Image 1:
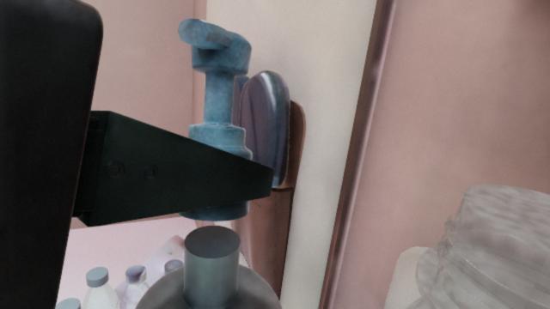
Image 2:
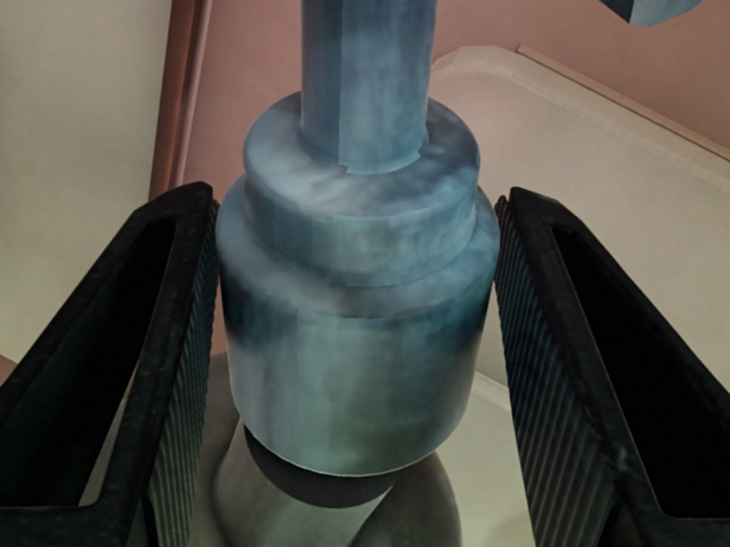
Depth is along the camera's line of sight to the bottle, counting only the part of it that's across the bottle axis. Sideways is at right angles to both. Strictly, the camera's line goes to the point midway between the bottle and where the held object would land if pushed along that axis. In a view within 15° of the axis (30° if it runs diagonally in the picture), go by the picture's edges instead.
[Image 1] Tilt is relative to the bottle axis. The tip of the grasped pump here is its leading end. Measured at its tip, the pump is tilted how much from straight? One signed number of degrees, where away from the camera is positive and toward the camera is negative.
-17°

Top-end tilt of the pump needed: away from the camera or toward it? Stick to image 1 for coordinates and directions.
The top end needs tilting 17° toward the camera.

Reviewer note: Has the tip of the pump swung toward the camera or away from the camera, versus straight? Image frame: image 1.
The tip has swung 17° toward the camera.
